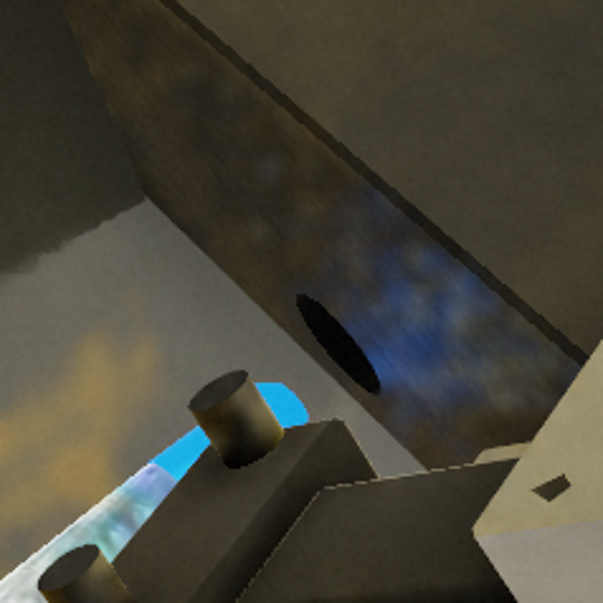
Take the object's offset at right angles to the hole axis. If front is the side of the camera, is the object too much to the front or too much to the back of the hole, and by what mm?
Too much to the back, 3 mm.
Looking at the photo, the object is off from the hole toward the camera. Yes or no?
No
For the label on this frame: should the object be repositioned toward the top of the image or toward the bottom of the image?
Top
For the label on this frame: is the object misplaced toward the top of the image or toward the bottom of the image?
Bottom
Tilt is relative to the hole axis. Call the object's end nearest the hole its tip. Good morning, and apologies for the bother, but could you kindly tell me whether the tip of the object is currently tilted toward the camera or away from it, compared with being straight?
Away
